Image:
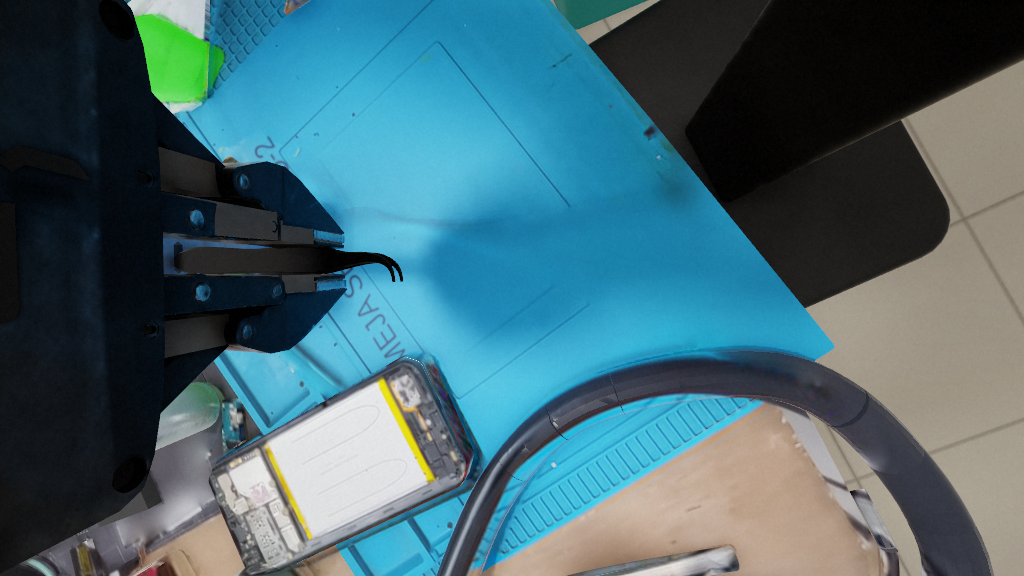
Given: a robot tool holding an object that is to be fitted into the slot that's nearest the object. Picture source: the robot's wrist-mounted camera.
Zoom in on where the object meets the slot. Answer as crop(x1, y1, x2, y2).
crop(150, 140, 300, 290)
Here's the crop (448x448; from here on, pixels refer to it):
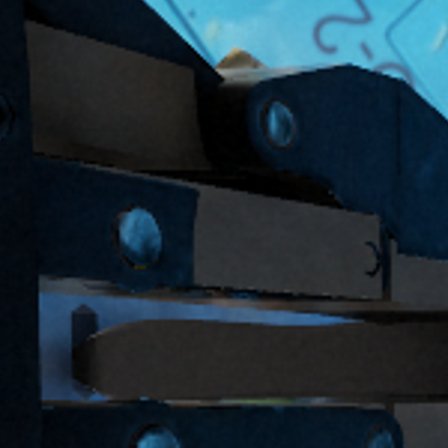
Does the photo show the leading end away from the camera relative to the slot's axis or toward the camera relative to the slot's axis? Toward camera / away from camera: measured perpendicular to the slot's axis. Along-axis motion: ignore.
toward
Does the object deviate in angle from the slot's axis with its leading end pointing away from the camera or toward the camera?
away
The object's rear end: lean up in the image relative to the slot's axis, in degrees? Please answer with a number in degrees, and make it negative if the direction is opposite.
0.4
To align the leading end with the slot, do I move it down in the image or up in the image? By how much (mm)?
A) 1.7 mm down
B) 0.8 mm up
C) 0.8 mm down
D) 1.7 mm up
D
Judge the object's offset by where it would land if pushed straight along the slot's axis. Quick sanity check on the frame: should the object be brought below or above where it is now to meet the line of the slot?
Above
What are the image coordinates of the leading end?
[80, 363]
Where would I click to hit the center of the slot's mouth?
[85, 351]
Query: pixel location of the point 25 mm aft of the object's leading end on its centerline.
[219, 362]
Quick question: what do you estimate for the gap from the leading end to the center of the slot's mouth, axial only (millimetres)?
1.1 mm
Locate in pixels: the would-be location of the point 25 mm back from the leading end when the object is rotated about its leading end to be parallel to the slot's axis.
[230, 364]
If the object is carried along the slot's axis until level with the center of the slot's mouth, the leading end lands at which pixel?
[74, 363]
